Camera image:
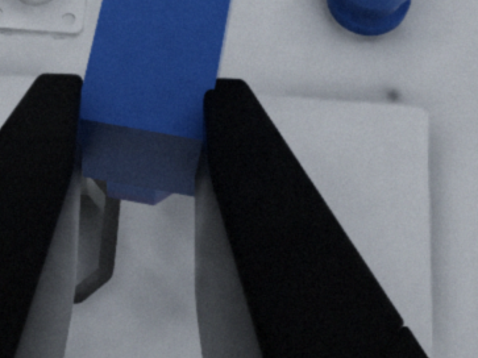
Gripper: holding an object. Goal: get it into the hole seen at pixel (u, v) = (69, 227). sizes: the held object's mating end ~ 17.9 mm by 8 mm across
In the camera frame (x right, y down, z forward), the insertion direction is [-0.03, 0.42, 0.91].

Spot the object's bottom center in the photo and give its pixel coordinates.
x=157, y=130
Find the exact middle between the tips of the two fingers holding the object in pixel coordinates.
x=128, y=114
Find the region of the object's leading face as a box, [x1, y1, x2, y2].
[109, 54, 199, 204]
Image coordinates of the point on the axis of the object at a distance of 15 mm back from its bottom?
x=159, y=78
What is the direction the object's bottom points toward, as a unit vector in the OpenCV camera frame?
[-0.03, 0.40, 0.92]
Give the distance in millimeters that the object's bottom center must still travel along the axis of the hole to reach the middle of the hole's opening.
46.9 mm
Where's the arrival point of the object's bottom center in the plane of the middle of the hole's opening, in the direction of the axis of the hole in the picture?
x=153, y=246
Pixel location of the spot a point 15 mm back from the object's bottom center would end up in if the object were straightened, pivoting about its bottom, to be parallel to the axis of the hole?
x=159, y=75
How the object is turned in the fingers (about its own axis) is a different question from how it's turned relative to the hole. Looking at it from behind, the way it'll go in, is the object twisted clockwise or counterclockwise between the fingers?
clockwise
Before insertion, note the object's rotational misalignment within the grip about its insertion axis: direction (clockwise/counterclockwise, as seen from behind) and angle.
Clockwise, 10°
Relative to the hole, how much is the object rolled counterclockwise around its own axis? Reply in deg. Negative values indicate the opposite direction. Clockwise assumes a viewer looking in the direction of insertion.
-8
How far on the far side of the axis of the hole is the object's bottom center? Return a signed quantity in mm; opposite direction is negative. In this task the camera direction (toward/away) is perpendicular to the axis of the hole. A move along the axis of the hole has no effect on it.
-4.0
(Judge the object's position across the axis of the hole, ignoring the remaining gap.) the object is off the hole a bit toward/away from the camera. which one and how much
toward, 4.0 mm
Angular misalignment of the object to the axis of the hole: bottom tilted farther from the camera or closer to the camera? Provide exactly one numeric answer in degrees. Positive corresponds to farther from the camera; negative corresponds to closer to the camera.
+1
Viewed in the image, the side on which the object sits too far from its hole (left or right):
Right
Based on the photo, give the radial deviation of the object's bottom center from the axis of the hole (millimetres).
12.9
